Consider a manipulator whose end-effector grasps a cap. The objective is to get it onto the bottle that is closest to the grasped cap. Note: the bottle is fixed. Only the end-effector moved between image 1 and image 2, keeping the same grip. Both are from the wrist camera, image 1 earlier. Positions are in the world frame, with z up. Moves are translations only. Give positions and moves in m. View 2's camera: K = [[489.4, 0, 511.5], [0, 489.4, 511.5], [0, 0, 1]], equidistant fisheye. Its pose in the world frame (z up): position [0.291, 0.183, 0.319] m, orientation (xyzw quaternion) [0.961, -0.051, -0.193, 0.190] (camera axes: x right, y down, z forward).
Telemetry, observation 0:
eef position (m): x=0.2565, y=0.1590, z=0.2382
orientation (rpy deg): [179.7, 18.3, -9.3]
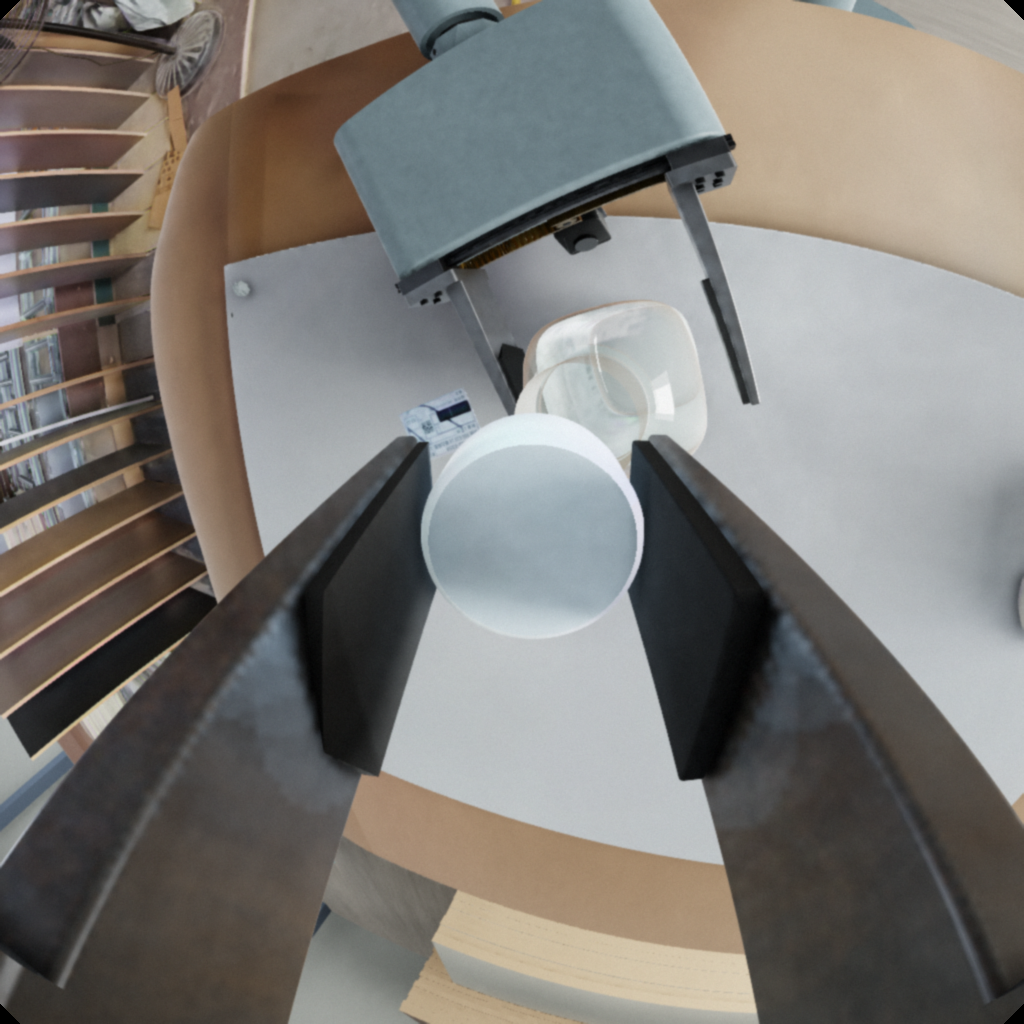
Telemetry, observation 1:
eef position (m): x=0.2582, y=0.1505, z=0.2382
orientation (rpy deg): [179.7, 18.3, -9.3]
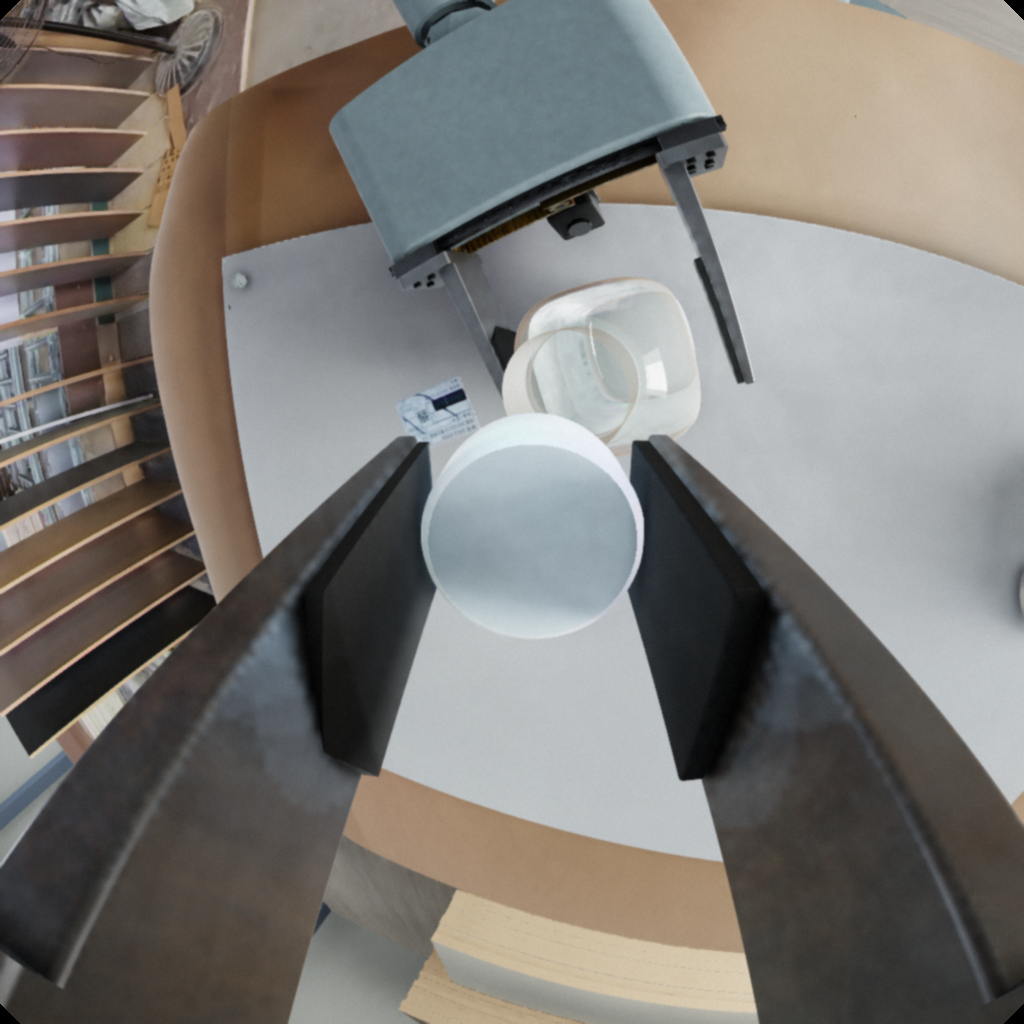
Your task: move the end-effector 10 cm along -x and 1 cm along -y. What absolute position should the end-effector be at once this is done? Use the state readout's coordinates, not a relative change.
x=0.1582, y=0.1405, z=0.2382

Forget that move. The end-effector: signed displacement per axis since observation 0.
x=0.0017, y=-0.0085, z=0.0000

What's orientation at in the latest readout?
[179.7, 18.3, -9.3]

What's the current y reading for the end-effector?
0.1505 m
